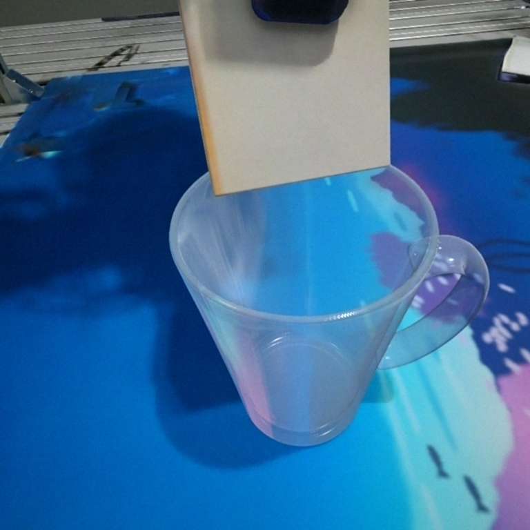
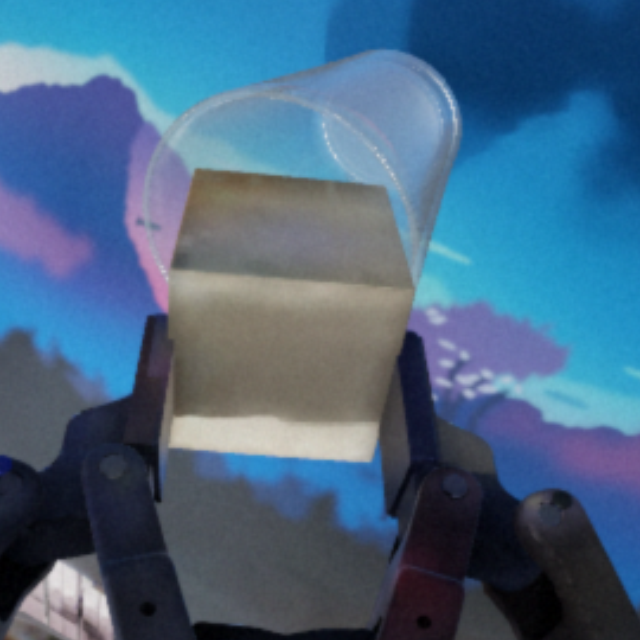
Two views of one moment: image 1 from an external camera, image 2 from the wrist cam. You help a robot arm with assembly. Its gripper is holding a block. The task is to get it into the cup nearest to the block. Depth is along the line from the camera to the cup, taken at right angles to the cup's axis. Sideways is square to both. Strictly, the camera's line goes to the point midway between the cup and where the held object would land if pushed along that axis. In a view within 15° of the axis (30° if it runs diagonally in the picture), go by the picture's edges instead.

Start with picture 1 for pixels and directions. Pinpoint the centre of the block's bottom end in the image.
[285, 167]
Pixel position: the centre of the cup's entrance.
[300, 212]
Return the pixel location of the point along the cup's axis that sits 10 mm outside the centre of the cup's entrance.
[300, 189]
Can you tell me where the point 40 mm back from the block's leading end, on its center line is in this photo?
[270, 31]
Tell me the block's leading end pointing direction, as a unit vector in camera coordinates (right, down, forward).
[0.14, 0.91, 0.40]
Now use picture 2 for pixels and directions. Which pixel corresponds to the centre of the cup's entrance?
[270, 239]
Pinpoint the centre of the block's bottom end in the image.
[281, 259]
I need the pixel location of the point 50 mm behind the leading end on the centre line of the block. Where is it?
[280, 376]
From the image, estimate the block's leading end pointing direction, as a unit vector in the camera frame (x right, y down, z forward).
[0.01, -0.53, 0.85]
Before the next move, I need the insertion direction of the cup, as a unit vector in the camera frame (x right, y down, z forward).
[0.41, -0.45, 0.79]
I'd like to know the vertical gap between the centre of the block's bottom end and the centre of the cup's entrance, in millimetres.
13 mm
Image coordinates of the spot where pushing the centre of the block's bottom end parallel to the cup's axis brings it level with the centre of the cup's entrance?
[299, 240]
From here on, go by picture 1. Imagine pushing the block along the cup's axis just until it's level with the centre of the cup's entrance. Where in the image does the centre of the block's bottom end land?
[286, 198]
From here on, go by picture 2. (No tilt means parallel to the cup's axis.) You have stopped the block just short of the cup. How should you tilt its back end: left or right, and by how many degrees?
Left, 20°
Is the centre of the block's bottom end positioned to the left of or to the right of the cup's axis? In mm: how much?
Right, 6 mm
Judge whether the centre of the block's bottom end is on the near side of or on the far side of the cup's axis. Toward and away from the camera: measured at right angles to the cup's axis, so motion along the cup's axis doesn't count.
Near side
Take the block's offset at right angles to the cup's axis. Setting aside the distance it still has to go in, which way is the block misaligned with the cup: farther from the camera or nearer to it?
Nearer
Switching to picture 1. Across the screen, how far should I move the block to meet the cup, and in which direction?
5 mm to the right
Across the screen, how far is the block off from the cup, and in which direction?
5 mm to the left
